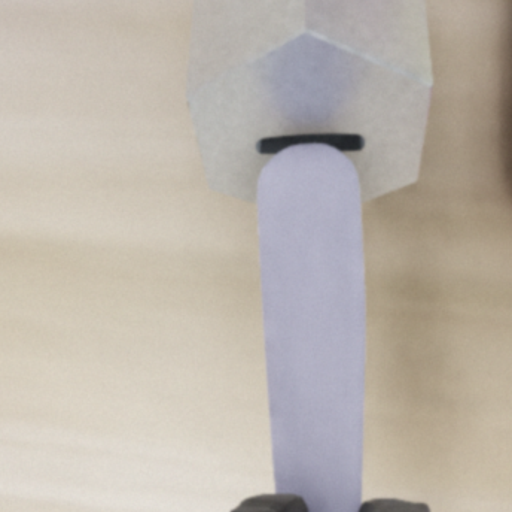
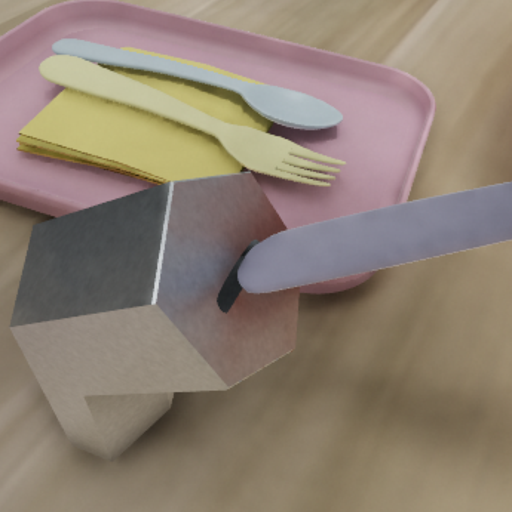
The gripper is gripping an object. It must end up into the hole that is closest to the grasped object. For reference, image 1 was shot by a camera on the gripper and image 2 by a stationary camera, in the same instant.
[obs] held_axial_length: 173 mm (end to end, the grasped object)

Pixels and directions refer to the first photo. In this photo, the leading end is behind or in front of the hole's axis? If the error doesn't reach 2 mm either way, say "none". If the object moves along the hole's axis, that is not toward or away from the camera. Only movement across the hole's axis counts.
In front

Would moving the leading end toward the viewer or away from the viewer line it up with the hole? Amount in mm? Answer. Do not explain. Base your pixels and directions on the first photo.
2.5 mm away
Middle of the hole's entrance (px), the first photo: (310, 143)
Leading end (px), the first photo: (309, 145)
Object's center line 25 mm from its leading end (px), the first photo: (309, 252)
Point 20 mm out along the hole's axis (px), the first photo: (310, 225)
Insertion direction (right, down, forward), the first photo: [0.01, -0.92, 0.39]
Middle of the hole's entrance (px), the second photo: (240, 273)
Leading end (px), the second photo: (244, 263)
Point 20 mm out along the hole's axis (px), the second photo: (311, 260)
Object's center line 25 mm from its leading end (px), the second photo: (337, 245)
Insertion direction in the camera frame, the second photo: [-0.83, 0.15, 0.54]
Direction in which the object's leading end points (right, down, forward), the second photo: [-0.83, 0.15, 0.54]
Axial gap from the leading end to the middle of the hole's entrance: 2.9 mm
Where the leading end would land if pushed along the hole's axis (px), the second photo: (234, 265)
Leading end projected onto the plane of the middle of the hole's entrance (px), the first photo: (308, 134)
